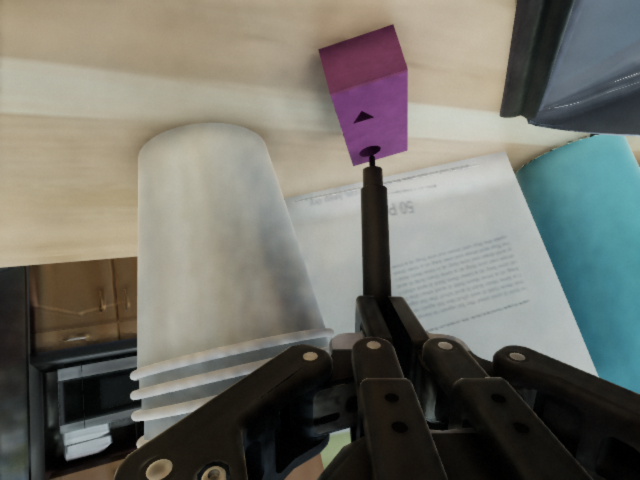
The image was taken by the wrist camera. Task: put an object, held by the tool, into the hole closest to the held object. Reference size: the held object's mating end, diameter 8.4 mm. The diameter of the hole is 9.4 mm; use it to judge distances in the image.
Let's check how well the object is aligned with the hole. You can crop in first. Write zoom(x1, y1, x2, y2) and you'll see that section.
zoom(330, 110, 430, 210)
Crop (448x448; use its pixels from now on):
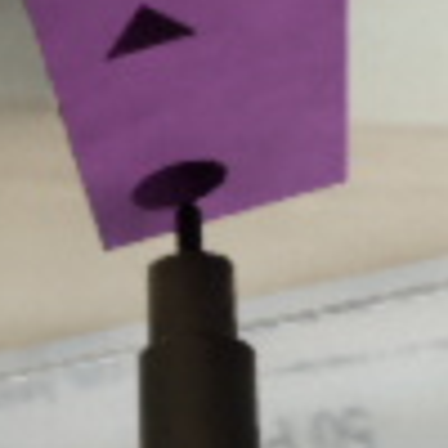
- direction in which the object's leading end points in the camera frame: [0.00, -0.97, 0.25]
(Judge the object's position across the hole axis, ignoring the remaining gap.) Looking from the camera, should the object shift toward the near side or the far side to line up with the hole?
Near side
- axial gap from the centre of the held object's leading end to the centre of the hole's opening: 1.1 mm
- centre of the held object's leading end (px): [187, 202]
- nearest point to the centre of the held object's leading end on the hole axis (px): [181, 195]
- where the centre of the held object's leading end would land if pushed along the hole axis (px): [185, 192]
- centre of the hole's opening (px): [178, 185]
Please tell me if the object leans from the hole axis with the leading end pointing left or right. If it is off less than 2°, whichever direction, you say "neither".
right
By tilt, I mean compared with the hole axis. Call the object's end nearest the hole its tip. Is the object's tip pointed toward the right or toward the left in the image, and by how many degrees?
Toward the right, 12°
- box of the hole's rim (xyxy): [130, 159, 227, 209]
